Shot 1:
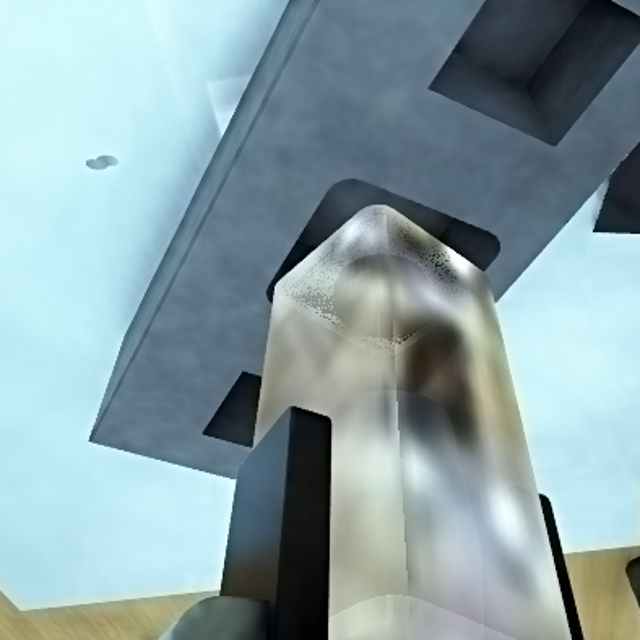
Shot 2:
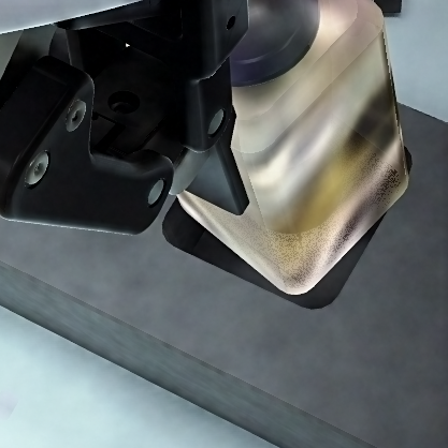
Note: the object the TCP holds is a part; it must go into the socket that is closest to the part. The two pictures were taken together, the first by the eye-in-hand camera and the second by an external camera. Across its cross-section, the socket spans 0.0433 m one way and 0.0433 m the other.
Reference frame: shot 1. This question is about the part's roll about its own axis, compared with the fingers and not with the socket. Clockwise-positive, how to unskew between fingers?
-12°
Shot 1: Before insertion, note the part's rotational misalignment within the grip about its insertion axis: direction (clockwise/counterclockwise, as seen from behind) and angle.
Clockwise, 12°
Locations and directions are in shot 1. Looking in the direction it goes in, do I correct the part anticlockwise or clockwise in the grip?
anticlockwise
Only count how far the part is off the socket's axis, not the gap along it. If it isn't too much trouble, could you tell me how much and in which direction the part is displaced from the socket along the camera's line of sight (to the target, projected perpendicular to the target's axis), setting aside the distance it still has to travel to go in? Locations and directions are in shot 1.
2 mm away from the camera
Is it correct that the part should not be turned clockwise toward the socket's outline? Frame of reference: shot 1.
Yes
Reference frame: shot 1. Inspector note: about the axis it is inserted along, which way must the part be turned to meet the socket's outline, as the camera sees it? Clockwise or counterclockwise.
counterclockwise
